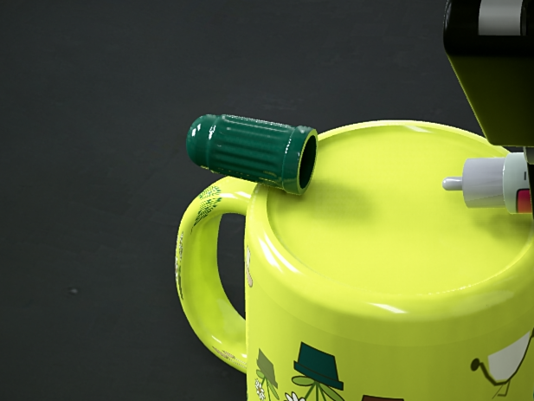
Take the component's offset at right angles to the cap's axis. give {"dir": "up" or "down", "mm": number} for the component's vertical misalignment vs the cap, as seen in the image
{"dir": "up", "mm": 1}

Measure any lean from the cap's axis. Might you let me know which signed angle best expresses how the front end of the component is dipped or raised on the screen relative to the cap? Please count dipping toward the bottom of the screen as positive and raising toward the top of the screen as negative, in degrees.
+13°

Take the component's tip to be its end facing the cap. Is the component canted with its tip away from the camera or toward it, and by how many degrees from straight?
Tip away from the camera, 6°

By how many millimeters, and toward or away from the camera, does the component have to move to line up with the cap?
4 mm toward the camera.
